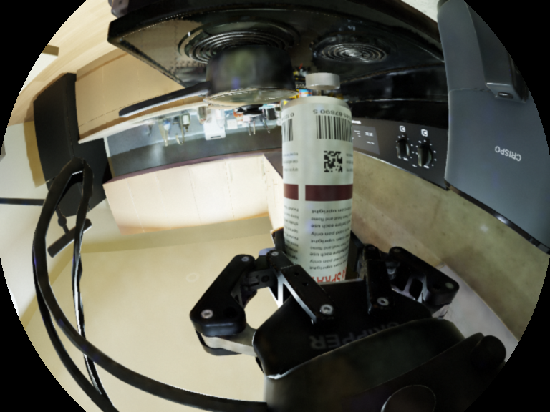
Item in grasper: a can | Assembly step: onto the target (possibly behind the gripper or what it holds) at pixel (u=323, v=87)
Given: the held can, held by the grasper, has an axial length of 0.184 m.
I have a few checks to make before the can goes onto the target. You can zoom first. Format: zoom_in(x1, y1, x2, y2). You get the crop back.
zoom_in(230, 60, 420, 250)
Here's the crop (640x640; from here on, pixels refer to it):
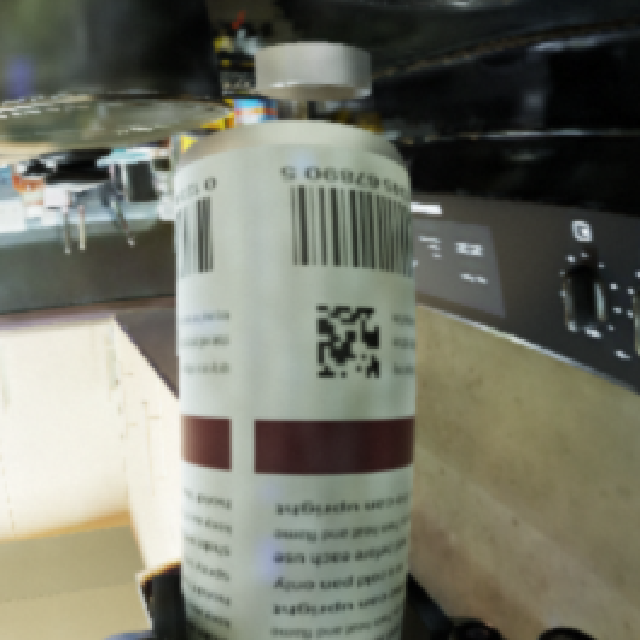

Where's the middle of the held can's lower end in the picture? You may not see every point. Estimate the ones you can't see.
(290, 157)

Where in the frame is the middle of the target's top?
(314, 93)

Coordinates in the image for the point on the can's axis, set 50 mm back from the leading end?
(297, 372)

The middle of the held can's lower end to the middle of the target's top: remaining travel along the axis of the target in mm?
15 mm

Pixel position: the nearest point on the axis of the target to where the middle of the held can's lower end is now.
(317, 157)

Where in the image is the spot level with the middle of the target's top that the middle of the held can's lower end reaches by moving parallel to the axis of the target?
(287, 93)

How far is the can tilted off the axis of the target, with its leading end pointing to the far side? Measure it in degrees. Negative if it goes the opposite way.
15

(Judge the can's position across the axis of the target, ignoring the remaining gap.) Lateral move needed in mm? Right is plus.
6 mm

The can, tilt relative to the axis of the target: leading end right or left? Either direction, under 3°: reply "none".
none
